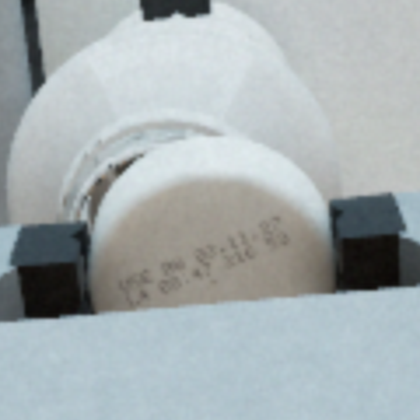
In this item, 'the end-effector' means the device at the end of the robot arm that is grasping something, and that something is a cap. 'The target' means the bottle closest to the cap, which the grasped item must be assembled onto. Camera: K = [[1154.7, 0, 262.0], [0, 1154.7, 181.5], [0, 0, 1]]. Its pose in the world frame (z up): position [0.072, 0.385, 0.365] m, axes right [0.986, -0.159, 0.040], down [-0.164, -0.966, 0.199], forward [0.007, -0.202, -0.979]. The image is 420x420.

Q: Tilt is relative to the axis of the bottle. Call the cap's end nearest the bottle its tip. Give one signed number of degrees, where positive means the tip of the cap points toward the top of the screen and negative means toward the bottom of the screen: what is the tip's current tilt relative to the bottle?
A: 10

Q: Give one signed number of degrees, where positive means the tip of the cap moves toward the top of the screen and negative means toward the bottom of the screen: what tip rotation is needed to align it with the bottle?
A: -10

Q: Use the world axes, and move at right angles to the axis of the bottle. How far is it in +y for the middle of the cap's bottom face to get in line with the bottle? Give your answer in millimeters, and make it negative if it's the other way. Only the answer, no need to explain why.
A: +1

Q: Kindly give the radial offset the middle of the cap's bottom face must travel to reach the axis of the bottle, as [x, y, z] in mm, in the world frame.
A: [-7.6, 0.6, 0.0]

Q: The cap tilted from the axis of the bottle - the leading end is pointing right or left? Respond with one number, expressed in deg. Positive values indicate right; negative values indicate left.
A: 0

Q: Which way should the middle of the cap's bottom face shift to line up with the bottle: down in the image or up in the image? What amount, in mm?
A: 1 mm down

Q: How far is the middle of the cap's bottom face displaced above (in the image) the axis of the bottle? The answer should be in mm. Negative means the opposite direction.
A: +1

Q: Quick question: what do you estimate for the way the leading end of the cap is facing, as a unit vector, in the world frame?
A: [0.02, 0.18, -0.98]

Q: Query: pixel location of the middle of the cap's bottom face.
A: x=213, y=248

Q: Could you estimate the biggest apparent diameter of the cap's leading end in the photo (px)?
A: 241

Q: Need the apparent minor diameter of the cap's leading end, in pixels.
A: 217

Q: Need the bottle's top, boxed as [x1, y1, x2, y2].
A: [66, 144, 267, 338]

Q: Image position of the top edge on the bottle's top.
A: x=165, y=143

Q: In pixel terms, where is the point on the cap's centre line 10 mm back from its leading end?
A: x=213, y=276

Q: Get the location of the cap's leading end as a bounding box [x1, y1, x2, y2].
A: [92, 135, 333, 353]

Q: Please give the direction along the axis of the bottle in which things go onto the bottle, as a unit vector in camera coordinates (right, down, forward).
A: [-0.04, -0.20, 0.98]

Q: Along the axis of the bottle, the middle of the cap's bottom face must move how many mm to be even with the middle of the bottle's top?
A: Hard to tell from nearly end-on: about 0 to 16 mm. A side view would help.

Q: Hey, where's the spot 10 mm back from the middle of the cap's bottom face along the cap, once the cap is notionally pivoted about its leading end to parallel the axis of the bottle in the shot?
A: x=213, y=265

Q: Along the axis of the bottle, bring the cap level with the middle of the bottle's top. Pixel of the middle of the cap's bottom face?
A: x=213, y=239
